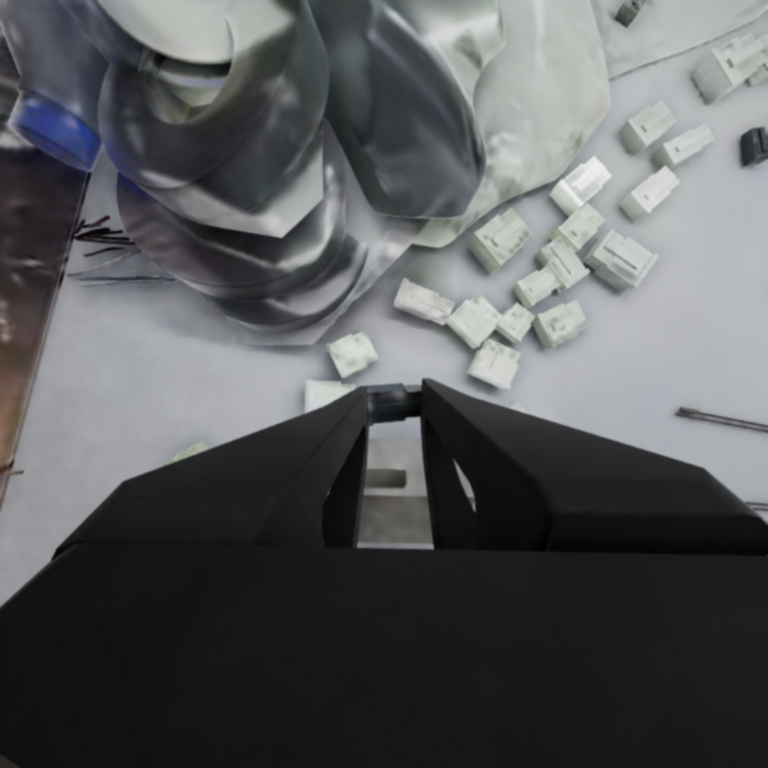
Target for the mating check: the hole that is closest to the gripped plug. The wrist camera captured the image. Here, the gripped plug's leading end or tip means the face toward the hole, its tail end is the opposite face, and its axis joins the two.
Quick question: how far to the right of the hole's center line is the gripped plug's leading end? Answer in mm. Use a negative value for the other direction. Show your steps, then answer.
Leading end at (394, 418), hole at (378, 478)
Gap along the axis ≈ 28.5 mm
Pushed straight in, it lands at (391, 478)
Its miss has a component of 13.6 px right
Scale that way ≈ 2.57 px/mm
Offset = 13.6 / 2.57 = 5.3 mm
Final answer: 5.3
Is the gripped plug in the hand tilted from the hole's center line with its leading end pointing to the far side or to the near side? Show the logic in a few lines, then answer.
If it were straight, the gripped plug would be seen about 54° from end-on
It's seen about 58° from end-on
Its tail end leans 58 - 54 = 4° to the far side, so its leading end points to the near side
Final answer: Near side
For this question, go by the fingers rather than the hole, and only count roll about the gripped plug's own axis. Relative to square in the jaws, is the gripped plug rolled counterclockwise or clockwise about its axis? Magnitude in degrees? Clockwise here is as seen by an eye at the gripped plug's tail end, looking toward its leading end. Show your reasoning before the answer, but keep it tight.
Across its leading end, its midline runs from (366, 421) to (421, 416)
Square in the fingers, that would run from (365, 418) to (422, 419)
So it's rolled about 12° counterclockwise
Final answer: Counterclockwise, 12°
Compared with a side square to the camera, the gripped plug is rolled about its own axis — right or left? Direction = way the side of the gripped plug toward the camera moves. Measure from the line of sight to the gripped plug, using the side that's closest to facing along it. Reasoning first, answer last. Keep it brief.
Across its leading end, its midline runs from (366, 421) to (421, 416)
Square to the camera, that would run from (365, 417) to (422, 419)
So it's rolled about 13° right
Final answer: Right
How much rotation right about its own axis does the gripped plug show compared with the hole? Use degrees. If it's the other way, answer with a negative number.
11
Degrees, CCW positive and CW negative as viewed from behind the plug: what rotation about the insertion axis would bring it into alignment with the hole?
-11°
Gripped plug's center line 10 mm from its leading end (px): (394, 392)
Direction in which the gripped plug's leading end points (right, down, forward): [-0.01, 0.90, 0.43]
